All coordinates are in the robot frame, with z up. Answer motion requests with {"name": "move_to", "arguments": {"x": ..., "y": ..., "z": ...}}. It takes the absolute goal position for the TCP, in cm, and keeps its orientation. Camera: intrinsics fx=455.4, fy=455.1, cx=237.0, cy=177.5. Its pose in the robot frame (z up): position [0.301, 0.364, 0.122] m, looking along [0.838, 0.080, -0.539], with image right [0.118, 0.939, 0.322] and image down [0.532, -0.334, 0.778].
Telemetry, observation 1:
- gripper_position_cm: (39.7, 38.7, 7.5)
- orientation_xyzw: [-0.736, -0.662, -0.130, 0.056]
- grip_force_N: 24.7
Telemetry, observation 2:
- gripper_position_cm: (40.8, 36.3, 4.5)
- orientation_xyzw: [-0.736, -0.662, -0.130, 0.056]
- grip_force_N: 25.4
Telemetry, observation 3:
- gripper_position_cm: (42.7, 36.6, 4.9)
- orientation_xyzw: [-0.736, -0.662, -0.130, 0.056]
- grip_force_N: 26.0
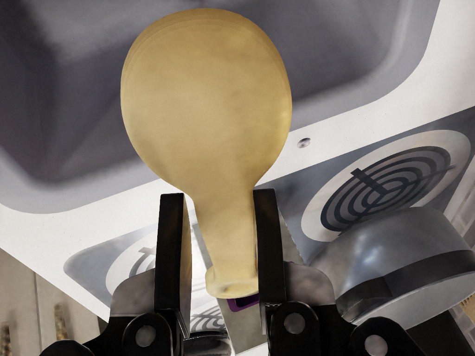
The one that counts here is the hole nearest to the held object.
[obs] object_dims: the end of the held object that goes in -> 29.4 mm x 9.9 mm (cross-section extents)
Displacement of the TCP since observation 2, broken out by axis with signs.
(1.9, 0.3, 0.4)
